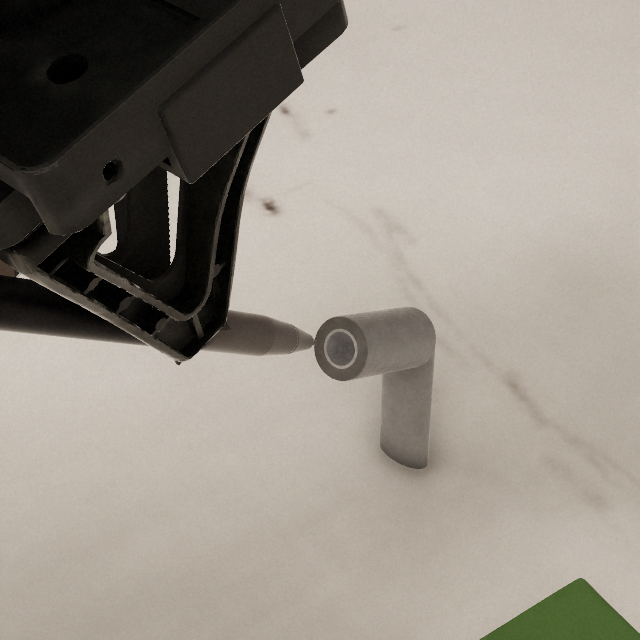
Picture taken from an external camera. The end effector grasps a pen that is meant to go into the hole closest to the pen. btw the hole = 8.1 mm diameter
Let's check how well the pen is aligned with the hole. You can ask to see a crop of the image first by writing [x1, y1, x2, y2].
[210, 210, 400, 400]
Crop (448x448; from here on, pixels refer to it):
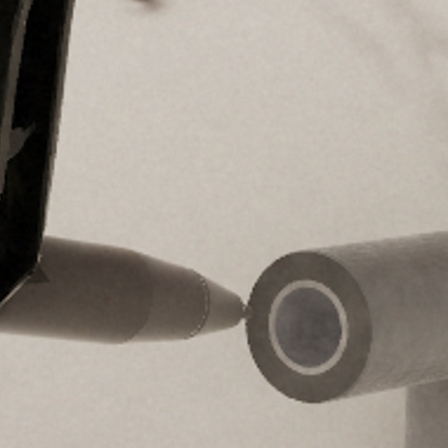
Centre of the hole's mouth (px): (307, 327)
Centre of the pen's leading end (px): (250, 312)
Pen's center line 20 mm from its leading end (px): (126, 297)
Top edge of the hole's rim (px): (301, 287)
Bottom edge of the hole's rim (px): (314, 367)
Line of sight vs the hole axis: 34 degrees
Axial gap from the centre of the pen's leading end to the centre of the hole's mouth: 12 mm
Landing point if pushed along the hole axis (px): (317, 302)
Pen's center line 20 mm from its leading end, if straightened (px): (127, 332)

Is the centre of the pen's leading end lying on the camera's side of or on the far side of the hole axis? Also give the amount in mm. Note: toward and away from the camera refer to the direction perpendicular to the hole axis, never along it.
2 mm to the camera's side

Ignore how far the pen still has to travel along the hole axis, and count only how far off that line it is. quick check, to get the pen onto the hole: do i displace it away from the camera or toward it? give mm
away from the camera, 2 mm

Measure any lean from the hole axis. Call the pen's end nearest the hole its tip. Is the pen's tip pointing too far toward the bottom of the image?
Yes
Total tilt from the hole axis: 9 degrees
